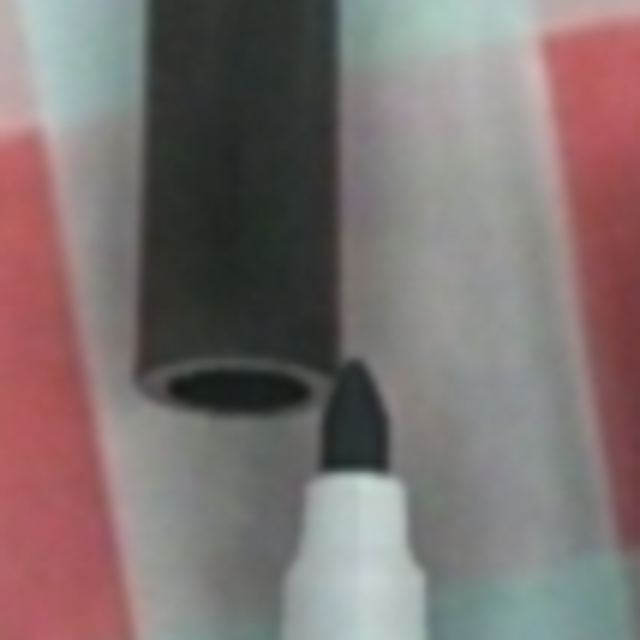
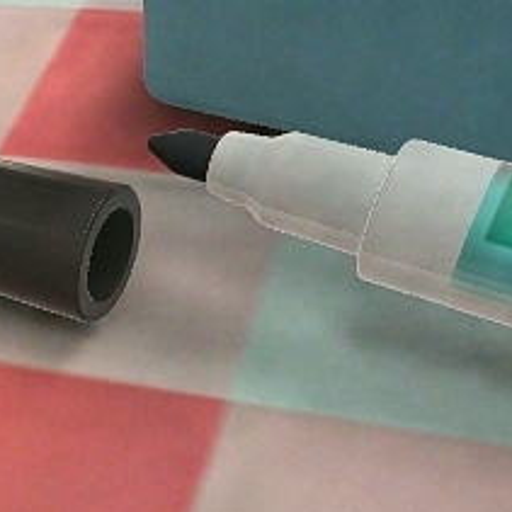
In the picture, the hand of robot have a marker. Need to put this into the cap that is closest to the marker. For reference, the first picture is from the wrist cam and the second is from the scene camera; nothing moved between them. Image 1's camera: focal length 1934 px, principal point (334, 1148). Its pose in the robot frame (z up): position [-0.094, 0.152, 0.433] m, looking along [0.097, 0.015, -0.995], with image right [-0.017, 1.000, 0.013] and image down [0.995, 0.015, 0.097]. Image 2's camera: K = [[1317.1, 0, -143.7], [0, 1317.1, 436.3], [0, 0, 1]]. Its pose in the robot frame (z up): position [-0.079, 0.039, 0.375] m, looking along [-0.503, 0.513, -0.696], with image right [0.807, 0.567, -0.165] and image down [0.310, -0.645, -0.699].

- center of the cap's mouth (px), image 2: (110, 255)

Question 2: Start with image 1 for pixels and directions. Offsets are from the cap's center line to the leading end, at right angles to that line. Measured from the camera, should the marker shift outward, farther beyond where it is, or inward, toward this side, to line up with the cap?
Outward

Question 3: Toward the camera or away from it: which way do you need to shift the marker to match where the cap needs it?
Away
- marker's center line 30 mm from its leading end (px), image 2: (419, 219)
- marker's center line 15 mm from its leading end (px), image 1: (354, 578)

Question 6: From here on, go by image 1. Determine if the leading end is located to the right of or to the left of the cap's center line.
right

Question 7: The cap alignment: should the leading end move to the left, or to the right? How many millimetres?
left, 8.5 mm
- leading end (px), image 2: (148, 141)

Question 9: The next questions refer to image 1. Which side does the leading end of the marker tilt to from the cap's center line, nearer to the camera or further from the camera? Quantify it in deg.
nearer, 5°

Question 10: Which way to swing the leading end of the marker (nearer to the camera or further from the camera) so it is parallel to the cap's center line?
further
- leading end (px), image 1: (355, 360)
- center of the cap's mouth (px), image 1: (239, 390)
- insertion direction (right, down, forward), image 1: [0.02, -0.99, -0.10]
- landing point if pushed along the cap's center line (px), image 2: (144, 140)
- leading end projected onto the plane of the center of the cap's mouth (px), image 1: (355, 352)

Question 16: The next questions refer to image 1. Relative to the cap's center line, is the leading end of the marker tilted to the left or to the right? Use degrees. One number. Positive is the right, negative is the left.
-1
